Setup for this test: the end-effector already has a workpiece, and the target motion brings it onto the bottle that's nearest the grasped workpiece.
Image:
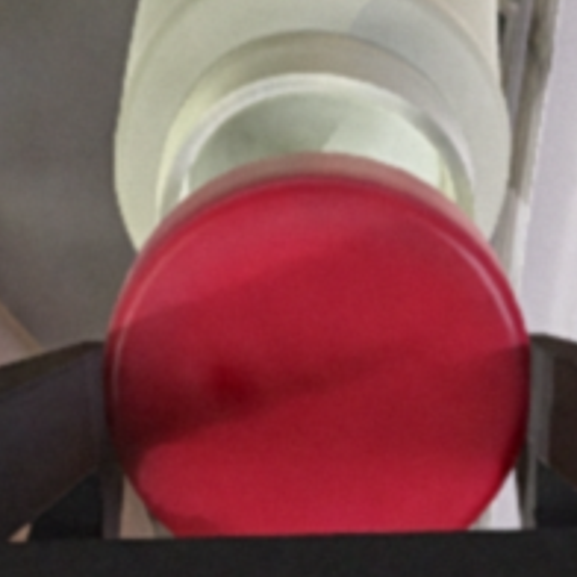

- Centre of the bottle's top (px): (317, 231)
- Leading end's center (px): (319, 353)
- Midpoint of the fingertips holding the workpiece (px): (319, 402)
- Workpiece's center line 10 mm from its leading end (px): (319, 383)
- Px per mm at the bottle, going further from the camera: 9.3
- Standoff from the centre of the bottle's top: 16.3 mm
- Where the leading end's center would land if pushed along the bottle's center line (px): (316, 290)
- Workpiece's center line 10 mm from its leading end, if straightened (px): (321, 398)
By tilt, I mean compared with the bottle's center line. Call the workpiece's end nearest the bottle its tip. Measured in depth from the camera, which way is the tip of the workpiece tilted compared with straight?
Away from the camera
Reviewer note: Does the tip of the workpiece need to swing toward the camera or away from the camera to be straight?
The tip needs to swing 8° toward the camera.
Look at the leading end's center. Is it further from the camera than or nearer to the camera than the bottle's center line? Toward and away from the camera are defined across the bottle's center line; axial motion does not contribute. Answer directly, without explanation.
Further
